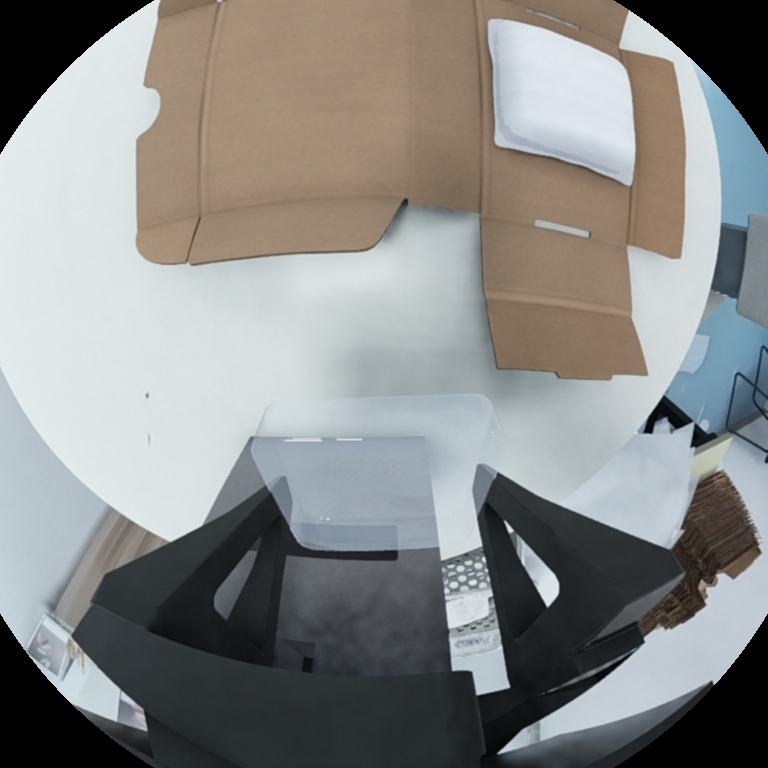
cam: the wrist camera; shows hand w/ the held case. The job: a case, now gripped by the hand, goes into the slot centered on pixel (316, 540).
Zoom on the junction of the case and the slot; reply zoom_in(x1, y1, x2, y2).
zoom_in(120, 240, 560, 680)
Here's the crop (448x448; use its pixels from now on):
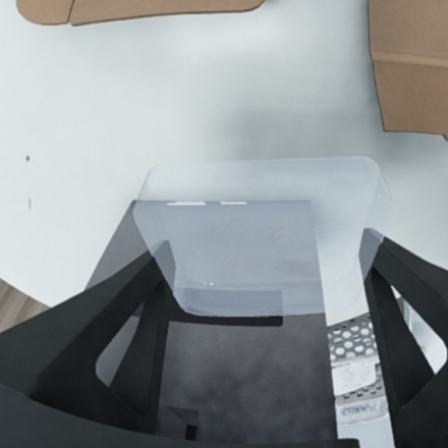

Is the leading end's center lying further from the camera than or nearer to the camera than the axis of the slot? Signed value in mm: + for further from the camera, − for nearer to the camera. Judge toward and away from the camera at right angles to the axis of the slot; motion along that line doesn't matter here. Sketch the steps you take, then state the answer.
Leading end at [268, 299], slot at [199, 305]
Gap along the axis ≈ 6.3 mm
Pushed straight in, it lands at [269, 307]
Its miss has a component of 14.6 px nearer to the camera
Scale that way ≈ 1.79 px/mm
Offset = 14.6 / 1.79 = 8.2 mm
=> -8.2

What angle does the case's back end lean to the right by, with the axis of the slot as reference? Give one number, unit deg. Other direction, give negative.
-1

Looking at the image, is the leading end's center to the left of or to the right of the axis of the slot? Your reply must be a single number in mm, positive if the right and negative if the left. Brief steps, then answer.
Leading end at [268, 299], slot at [199, 305]
Gap along the axis ≈ 6.3 mm
Pushed straight in, it lands at [269, 307]
Its miss has a component of 67.4 px to the right
Scale that way ≈ 2.21 px/mm
Offset = 67.4 / 2.21 = 30.5 mm
=> 30.5

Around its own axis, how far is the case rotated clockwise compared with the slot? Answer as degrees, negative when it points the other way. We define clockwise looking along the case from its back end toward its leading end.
-2

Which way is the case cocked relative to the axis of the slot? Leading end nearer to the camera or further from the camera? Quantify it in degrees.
8° further

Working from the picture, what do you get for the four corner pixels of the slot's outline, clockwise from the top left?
[132, 282], [282, 290], [283, 326], [120, 314]

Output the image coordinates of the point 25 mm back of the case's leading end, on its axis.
[266, 271]

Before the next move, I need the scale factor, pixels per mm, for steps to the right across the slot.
2.1

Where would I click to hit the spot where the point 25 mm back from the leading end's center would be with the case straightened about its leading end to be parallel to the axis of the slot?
[265, 263]
